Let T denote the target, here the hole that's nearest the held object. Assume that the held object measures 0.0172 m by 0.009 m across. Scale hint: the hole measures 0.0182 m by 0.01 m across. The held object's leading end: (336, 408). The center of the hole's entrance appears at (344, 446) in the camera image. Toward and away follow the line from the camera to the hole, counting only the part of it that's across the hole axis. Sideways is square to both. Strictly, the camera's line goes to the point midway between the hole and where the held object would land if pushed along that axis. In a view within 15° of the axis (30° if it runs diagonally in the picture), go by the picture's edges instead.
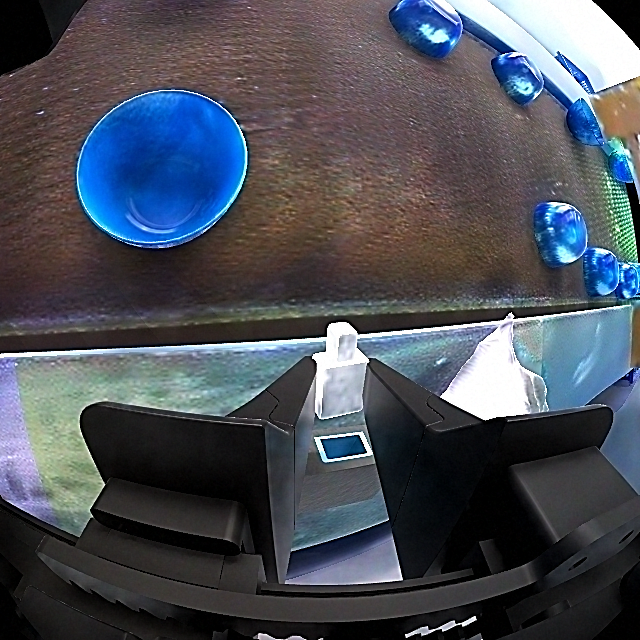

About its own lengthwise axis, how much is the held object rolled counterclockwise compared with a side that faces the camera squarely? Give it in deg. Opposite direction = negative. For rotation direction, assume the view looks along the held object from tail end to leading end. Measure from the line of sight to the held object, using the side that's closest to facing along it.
27
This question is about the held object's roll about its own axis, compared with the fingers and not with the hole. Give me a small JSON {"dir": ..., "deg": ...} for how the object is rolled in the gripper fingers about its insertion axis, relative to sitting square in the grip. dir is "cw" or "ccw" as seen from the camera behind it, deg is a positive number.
{"dir": "ccw", "deg": 21}
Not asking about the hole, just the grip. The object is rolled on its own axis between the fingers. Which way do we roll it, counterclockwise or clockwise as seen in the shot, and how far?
Clockwise, 21°
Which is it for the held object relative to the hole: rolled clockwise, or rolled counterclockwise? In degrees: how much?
counterclockwise, 2°
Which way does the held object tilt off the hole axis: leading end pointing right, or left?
right
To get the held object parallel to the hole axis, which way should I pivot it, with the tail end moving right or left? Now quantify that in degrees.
right, 14°
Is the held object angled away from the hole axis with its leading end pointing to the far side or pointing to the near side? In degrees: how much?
near side, 4°
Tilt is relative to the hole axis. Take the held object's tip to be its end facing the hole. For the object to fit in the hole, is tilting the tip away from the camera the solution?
Yes
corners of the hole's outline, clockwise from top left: (320, 439), (359, 434), (367, 453), (327, 459)
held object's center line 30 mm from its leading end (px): (343, 333)
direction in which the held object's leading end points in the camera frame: [-0.05, 0.92, 0.39]
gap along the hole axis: 21.0 mm
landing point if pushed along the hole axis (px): (321, 441)
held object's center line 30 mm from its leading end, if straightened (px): (364, 344)
